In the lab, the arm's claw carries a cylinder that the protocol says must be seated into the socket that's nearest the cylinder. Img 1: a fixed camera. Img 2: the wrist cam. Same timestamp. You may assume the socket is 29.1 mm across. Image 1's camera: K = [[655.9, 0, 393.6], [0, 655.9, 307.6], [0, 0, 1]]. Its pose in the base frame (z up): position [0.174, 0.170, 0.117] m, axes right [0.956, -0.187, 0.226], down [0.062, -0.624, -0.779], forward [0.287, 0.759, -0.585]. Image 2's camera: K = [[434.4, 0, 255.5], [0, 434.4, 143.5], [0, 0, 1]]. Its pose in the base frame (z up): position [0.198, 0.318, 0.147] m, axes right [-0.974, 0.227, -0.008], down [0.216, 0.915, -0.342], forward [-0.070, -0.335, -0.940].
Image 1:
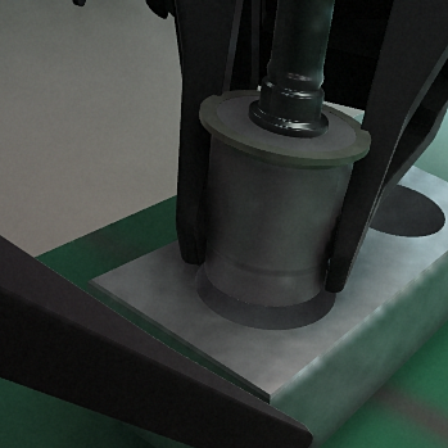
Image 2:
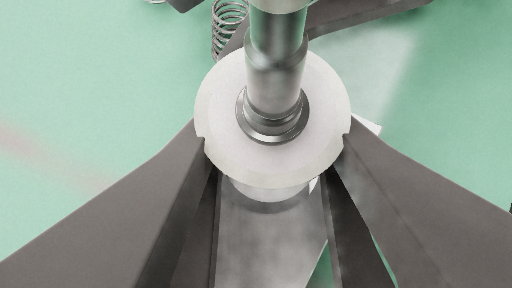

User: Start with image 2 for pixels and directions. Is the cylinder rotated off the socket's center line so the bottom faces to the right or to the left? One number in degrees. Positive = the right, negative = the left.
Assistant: 0

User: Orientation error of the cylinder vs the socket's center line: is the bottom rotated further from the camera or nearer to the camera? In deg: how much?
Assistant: Further, 2 degrees

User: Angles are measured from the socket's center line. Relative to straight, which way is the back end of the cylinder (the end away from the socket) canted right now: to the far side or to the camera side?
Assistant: Camera side
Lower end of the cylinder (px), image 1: (265, 272)
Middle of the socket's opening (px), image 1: (267, 284)
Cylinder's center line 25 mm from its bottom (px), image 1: (282, 160)
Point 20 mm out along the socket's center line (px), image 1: (279, 201)
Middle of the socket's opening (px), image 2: (266, 160)
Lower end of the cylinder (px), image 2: (269, 157)
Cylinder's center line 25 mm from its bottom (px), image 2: (271, 124)
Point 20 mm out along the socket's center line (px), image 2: (267, 134)
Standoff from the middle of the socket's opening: 3.1 mm
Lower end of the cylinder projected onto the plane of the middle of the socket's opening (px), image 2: (269, 160)
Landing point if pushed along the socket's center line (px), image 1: (263, 284)

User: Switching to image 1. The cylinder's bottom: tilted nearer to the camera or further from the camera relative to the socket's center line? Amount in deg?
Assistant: Nearer, 2 degrees

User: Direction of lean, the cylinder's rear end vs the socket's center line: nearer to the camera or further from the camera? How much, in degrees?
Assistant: Further, 2 degrees

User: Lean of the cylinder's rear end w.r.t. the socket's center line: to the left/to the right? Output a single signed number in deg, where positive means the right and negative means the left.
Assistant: 1

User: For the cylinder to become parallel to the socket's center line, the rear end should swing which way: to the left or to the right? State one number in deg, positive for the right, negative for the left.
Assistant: -1

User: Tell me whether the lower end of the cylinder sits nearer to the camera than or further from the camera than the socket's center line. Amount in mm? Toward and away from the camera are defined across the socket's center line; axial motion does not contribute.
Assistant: 0.0 mm
